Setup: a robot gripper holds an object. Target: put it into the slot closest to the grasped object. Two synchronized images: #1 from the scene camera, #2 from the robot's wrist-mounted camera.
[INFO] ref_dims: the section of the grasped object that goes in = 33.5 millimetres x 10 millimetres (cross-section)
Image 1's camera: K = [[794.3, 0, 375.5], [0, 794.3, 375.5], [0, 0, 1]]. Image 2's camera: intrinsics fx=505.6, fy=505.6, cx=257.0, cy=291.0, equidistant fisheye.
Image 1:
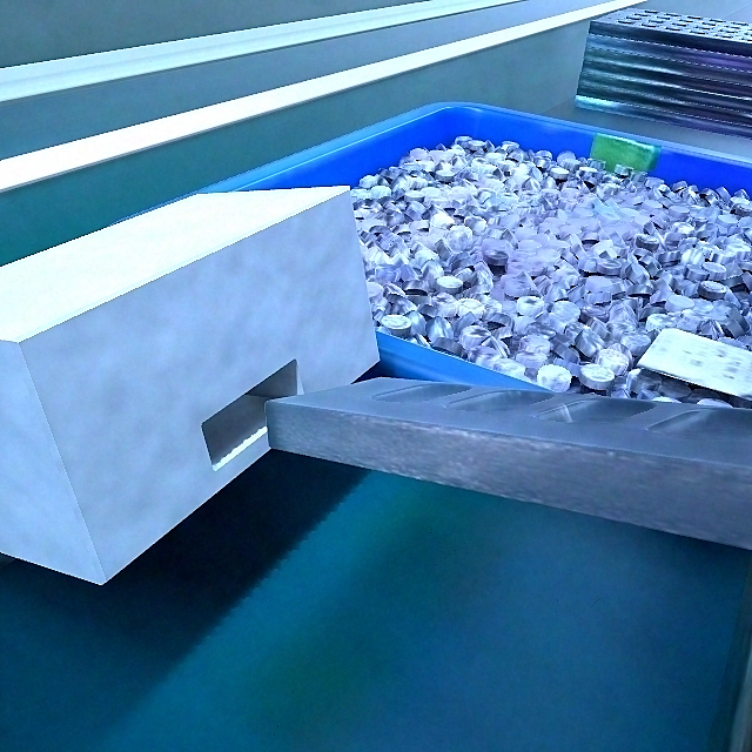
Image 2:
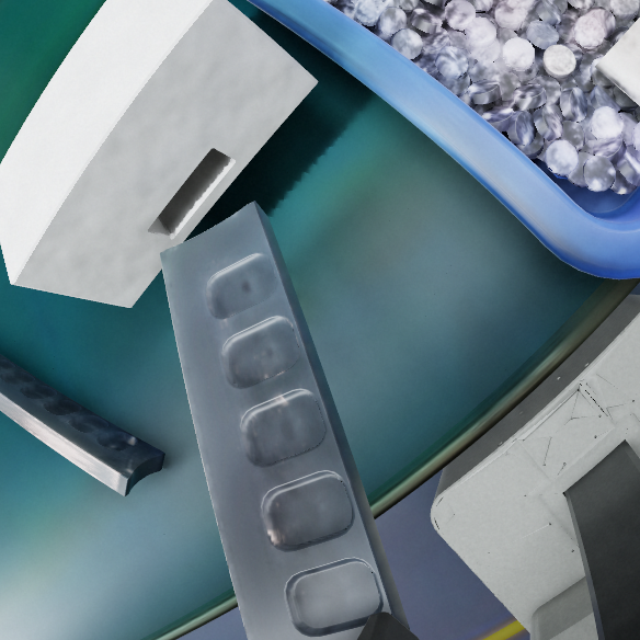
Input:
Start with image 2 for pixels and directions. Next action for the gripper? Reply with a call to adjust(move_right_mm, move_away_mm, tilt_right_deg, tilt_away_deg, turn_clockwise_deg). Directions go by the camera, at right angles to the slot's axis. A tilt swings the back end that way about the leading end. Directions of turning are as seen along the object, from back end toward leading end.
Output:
adjust(1.3, 2.6, 15, 2, -15)
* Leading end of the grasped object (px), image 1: (327, 410)
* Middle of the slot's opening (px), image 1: (257, 411)
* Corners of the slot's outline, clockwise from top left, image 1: (200, 424), (296, 357), (305, 401), (214, 472)
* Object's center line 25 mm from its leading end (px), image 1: (407, 421)
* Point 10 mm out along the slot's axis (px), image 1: (290, 416)
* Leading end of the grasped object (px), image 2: (213, 234)
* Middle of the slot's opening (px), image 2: (191, 195)
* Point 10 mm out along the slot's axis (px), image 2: (204, 214)
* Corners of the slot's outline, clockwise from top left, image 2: (212, 147), (236, 161), (172, 239), (146, 231)
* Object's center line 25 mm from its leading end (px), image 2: (232, 303)
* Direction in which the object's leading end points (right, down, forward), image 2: [-0.25, -0.81, 0.53]
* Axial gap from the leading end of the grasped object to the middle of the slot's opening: 21.1 mm
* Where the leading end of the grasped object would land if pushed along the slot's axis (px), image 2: (184, 193)
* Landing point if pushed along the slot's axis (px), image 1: (254, 401)
